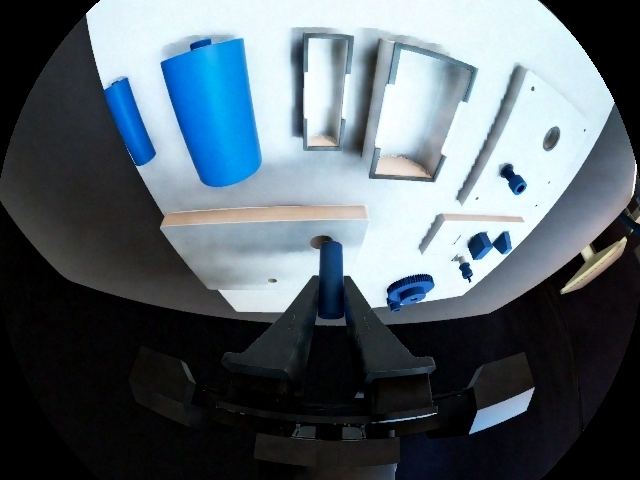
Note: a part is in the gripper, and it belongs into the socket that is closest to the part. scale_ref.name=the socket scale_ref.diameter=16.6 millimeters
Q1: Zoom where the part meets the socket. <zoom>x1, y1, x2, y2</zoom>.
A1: <zoom>280, 210, 400, 330</zoom>
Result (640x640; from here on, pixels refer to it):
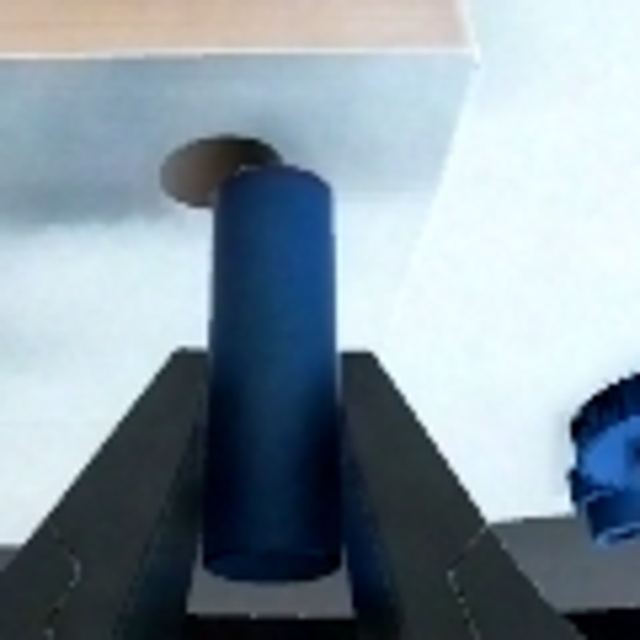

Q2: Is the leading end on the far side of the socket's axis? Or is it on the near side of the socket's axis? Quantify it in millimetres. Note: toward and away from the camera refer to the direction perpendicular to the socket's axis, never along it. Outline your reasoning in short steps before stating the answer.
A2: Leading end at (273, 196), socket at (221, 175)
Gap along the axis ≈ 5.3 mm
Pushed straight in, it lands at (269, 162)
Its miss has a component of 8.1 px to the near side
Scale that way ≈ 4.42 px/mm
Offset = 8.1 / 4.42 = 1.8 mm
So: 1.8 mm to the near side

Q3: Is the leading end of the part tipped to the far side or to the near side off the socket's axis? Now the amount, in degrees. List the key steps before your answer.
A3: If it were straight, the part would be seen about 56° from end-on
It's seen about 58° from end-on
Its tail end leans 58 - 56 = 2° to the far side, so its leading end points to the near side
So: 2° to the near side
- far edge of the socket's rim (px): (226, 210)
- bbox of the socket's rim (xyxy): [158, 136, 284, 210]
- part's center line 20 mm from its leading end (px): (273, 335)
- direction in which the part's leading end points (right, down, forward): [0.03, -0.83, 0.56]
